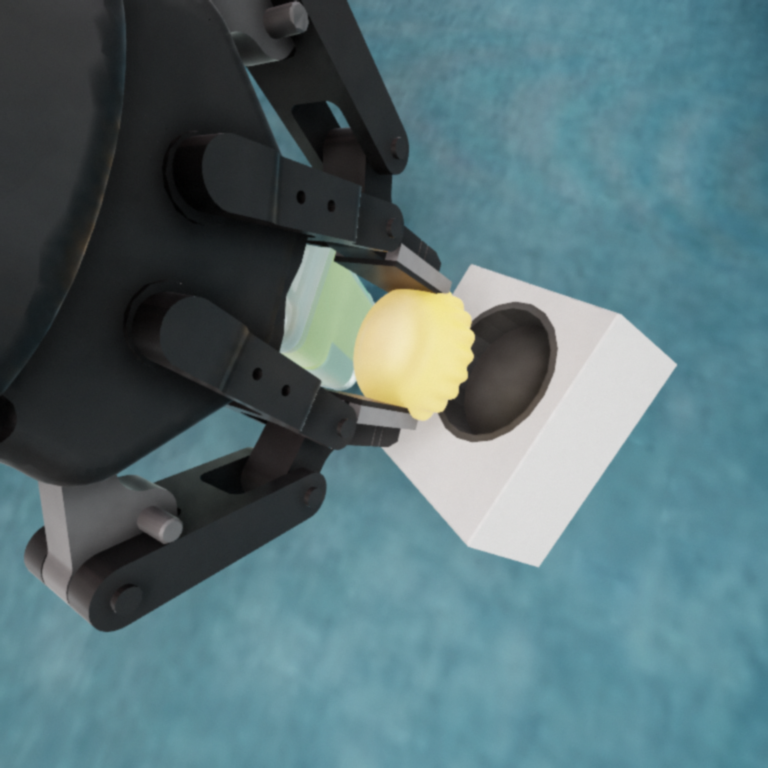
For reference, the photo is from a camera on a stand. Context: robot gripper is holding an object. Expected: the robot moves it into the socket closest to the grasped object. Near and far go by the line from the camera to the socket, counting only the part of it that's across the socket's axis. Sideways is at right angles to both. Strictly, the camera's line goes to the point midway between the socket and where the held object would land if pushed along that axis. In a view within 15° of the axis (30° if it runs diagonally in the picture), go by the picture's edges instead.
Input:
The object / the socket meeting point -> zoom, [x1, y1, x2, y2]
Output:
[360, 250, 630, 520]
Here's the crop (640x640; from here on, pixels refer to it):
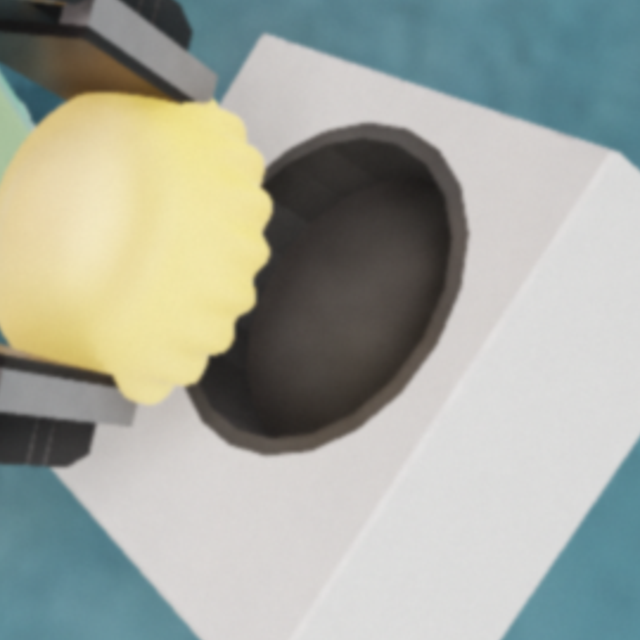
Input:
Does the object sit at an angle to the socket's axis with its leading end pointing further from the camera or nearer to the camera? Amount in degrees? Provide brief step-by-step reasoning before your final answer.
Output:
If it were straight, the object would be seen about 54° from end-on
It's seen about 47° from end-on
Its tail end leans 54 - 47 = 7° nearer to the camera, so its leading end points further from the camera
=> 7° further
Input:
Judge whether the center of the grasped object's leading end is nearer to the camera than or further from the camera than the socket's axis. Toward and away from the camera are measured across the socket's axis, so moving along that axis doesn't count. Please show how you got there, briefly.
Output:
Leading end at (157, 253), socket at (308, 284)
Gap along the axis ≈ 20.4 mm
Pushed straight in, it lands at (250, 305)
Its miss has a component of 39.0 px further from the camera
Scale that way ≈ 4.49 px/mm
Offset = 39.0 / 4.49 = 8.7 mm
=> further
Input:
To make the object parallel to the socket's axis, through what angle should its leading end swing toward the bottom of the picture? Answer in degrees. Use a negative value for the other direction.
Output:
8
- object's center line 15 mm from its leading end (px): (82, 228)
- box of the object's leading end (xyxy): [56, 107, 279, 404]
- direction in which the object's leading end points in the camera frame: [0.74, 0.20, 0.64]
